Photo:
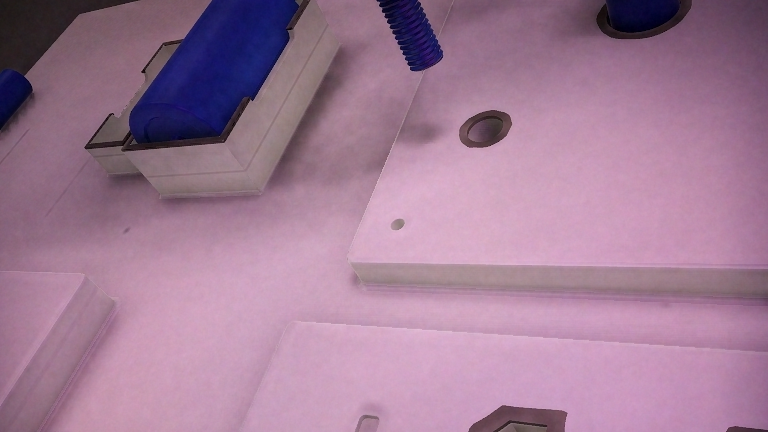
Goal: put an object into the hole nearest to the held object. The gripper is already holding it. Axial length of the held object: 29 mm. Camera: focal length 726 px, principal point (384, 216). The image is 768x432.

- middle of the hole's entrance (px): (485, 128)
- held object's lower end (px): (427, 62)
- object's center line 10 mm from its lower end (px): (409, 22)
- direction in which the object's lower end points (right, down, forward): [0.42, 0.77, 0.48]
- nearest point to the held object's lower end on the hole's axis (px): (457, 60)
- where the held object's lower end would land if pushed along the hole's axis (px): (456, 129)
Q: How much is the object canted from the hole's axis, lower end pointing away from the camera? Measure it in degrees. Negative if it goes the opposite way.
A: -12.9
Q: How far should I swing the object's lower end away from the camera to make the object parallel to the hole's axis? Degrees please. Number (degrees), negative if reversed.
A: 12.9
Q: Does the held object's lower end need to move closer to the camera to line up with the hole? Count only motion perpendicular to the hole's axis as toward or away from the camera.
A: yes
